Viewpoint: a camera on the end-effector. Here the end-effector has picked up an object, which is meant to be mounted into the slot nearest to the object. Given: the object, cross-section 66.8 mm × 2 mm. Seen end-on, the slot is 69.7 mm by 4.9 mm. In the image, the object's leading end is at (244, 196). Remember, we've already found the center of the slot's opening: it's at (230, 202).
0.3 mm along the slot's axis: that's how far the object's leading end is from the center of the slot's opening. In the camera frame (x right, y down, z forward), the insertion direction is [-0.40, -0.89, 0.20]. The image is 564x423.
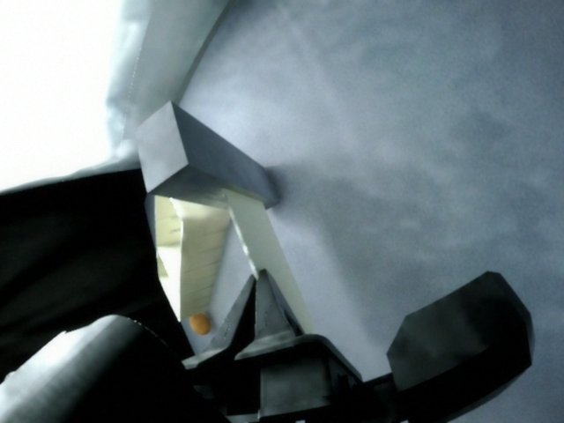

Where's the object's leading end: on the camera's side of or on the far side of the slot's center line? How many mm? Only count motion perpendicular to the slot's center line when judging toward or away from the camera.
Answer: Unclear from this view: probably between 6 mm to the camera's side and 4 mm to the far side. I'd look again from closer, or from another side.
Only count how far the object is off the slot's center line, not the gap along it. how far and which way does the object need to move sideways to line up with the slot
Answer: 11 mm left
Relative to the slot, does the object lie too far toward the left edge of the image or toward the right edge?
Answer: It lies too far toward the right edge.
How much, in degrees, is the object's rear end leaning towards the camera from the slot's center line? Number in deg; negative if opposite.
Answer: -0.1
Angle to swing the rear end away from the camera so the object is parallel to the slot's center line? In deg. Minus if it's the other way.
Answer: -0.1
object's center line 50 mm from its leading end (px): (271, 261)
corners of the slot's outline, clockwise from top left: (200, 196), (206, 193), (251, 205), (246, 208)
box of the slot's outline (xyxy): [200, 193, 251, 208]
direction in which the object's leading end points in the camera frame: [-0.39, -0.90, 0.20]
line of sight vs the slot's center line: 72.0°
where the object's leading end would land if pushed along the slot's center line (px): (244, 196)
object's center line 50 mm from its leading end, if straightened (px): (272, 261)
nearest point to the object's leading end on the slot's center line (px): (230, 202)
